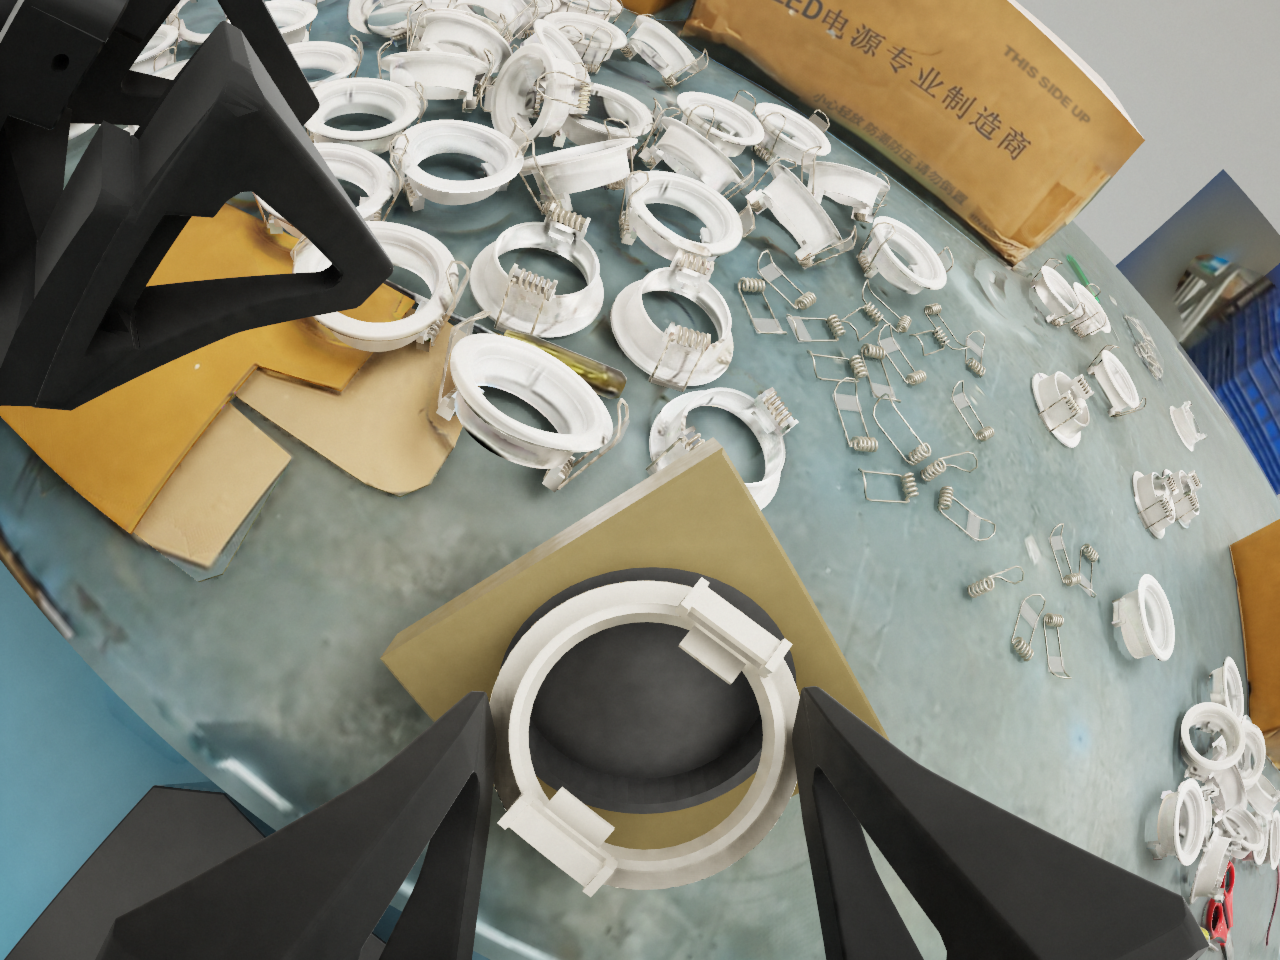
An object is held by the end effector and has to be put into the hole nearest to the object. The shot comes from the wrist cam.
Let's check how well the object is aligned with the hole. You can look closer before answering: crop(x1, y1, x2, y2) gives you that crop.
crop(370, 360, 970, 960)
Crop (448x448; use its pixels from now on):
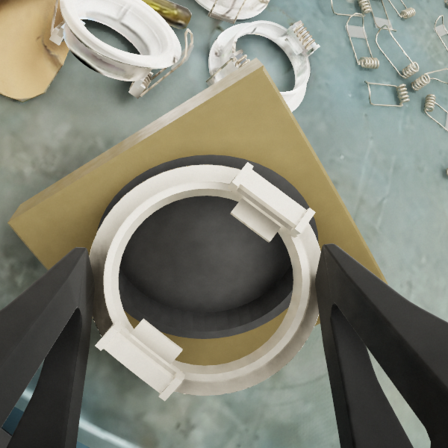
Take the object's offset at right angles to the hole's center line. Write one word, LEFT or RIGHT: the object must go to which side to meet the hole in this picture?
RIGHT
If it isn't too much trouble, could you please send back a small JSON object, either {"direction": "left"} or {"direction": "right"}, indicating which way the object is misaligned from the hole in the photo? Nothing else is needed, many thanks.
{"direction": "left"}
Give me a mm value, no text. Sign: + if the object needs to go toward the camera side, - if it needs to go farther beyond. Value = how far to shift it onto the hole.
-9
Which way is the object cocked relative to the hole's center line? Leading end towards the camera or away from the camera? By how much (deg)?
36° away
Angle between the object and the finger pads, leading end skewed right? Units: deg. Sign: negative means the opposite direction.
0
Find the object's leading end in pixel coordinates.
[205, 280]
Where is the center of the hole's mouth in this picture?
[207, 259]
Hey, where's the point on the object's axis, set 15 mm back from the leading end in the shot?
[206, 281]
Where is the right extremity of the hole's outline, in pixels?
[307, 248]
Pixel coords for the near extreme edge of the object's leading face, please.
[195, 165]
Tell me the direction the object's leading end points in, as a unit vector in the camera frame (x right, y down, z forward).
[-0.01, 0.39, 0.92]
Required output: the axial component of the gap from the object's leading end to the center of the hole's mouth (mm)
23
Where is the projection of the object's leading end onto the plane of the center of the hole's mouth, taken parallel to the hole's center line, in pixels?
[202, 236]
